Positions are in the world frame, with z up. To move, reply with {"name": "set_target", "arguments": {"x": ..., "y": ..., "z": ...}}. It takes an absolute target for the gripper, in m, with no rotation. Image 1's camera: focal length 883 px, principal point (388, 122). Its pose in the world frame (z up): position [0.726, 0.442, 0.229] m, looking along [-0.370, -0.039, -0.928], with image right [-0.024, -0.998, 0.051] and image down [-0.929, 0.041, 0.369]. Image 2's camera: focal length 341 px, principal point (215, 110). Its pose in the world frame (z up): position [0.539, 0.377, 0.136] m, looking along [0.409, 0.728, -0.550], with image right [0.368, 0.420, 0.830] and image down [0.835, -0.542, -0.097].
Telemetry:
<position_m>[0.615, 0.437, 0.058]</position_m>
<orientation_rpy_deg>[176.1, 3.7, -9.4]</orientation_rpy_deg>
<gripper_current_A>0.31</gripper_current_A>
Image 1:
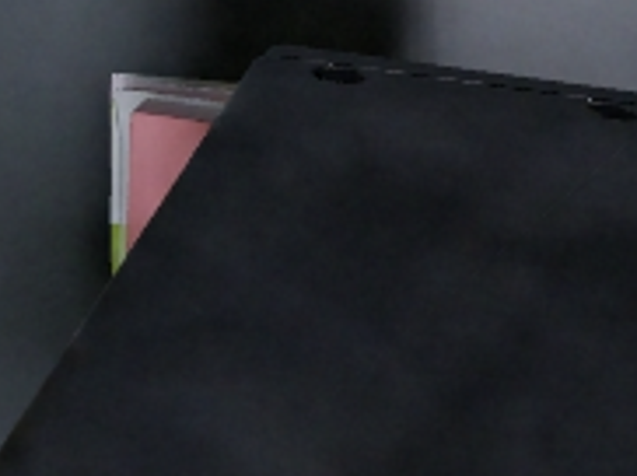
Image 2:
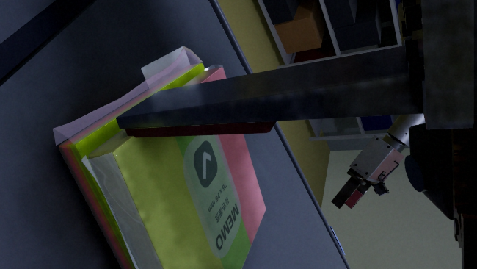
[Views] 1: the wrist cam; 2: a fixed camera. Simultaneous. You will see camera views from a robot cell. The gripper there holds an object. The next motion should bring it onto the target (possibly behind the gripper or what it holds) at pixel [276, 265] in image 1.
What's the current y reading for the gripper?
0.437 m
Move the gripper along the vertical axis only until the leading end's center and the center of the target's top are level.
{"name": "set_target", "arguments": {"x": 0.615, "y": 0.437, "z": 0.051}}
